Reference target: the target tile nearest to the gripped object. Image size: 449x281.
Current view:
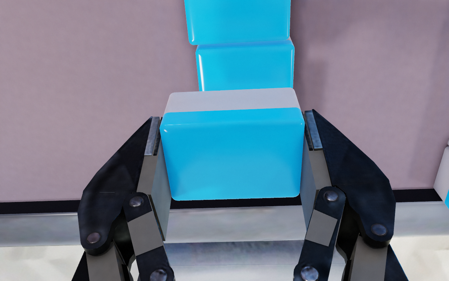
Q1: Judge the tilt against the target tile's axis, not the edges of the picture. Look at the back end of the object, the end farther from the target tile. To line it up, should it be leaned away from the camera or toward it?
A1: Toward it

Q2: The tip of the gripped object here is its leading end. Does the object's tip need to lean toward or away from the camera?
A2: It needs to lean away from the camera.

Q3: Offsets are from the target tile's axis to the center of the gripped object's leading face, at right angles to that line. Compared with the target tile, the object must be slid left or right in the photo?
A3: Right

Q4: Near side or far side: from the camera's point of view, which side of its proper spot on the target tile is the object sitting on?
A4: Far side

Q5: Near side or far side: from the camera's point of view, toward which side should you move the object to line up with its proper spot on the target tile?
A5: Near side
